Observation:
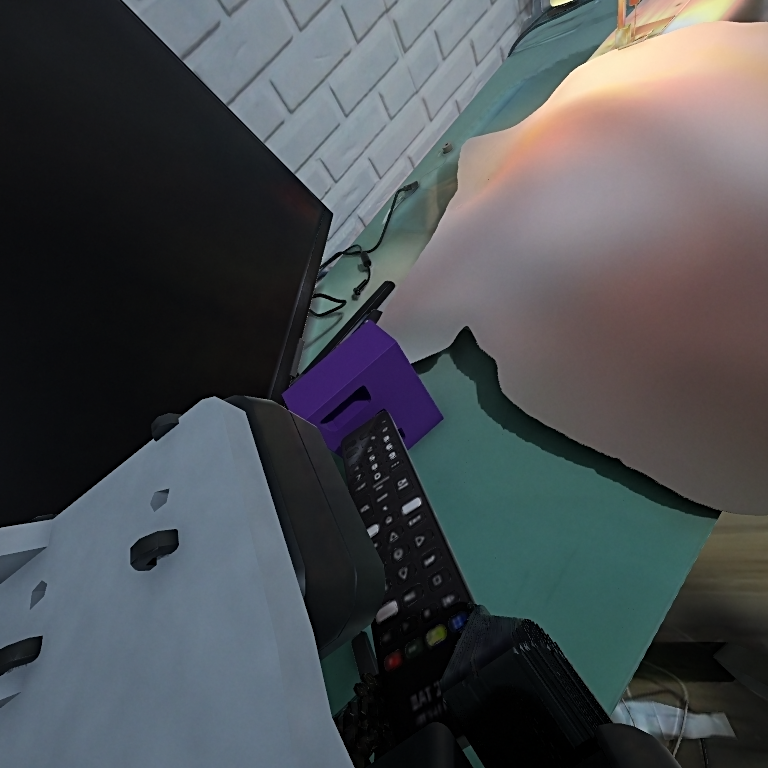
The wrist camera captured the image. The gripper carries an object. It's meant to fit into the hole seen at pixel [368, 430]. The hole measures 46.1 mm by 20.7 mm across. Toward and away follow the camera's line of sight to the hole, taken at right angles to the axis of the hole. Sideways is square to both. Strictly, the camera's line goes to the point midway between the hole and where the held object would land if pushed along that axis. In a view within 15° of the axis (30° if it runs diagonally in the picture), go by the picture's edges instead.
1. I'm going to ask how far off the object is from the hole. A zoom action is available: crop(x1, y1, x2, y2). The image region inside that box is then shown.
crop(260, 300, 650, 690)
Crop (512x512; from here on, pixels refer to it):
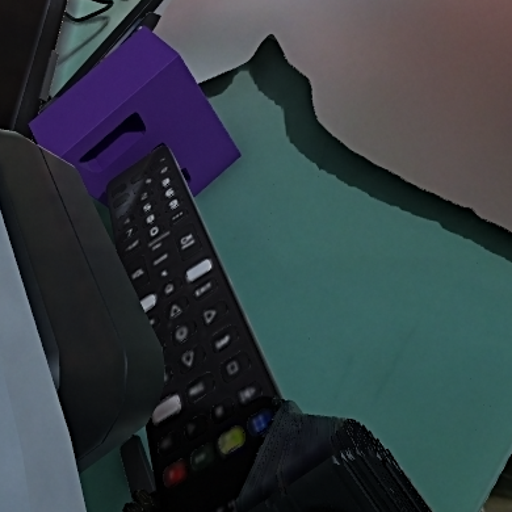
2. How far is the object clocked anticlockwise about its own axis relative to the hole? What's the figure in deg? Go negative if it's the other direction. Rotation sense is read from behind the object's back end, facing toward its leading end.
0
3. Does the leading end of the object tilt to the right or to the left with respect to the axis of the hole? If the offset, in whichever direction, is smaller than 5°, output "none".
right
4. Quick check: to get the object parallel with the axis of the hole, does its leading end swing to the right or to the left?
left
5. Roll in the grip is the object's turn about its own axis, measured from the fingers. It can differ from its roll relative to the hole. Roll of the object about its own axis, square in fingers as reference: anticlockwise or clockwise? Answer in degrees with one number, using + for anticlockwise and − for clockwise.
-1
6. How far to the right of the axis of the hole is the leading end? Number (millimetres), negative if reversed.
-0.1
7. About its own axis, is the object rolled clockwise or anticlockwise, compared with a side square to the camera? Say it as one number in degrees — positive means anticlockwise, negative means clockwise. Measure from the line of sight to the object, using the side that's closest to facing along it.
20
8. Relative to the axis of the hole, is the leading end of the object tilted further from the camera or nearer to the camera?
further
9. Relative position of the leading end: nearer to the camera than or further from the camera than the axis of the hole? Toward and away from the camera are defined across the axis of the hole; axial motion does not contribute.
nearer
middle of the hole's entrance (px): (143, 171)
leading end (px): (142, 171)
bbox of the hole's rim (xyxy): [110, 143, 170, 196]
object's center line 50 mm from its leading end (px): (160, 229)
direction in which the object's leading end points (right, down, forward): [-0.22, -0.45, 0.86]
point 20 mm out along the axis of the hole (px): (157, 191)
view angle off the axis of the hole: 51°
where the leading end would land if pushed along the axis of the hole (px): (131, 156)
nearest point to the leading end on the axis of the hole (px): (153, 186)
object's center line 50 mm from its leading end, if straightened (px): (186, 231)
